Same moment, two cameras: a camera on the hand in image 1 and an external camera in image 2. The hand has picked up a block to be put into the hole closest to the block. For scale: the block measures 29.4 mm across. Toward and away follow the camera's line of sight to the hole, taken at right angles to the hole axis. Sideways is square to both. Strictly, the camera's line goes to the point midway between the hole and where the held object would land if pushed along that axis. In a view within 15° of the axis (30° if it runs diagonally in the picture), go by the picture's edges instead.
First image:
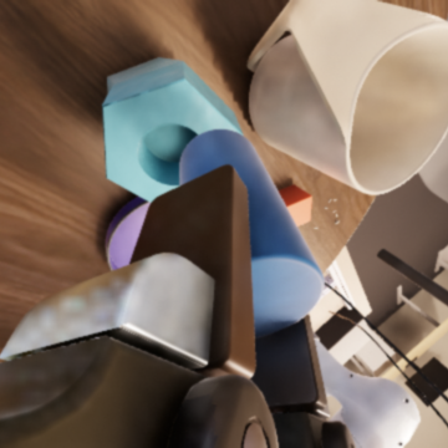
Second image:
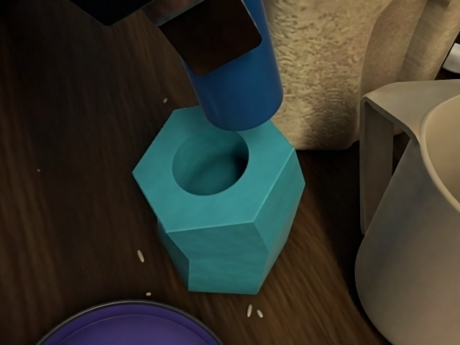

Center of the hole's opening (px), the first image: [173, 157]
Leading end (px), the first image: [219, 167]
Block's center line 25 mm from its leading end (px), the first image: [230, 206]
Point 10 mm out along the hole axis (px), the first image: [173, 169]
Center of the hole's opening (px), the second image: [209, 160]
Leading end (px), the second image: [242, 100]
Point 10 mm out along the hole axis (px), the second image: [202, 146]
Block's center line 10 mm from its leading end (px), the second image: [236, 80]
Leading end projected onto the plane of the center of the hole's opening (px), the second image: [259, 142]
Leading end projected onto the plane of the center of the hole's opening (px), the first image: [212, 134]
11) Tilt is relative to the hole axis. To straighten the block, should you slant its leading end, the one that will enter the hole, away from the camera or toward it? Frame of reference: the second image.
away
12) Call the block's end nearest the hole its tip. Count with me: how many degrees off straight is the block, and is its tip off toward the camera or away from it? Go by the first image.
4 degrees, away from the camera.
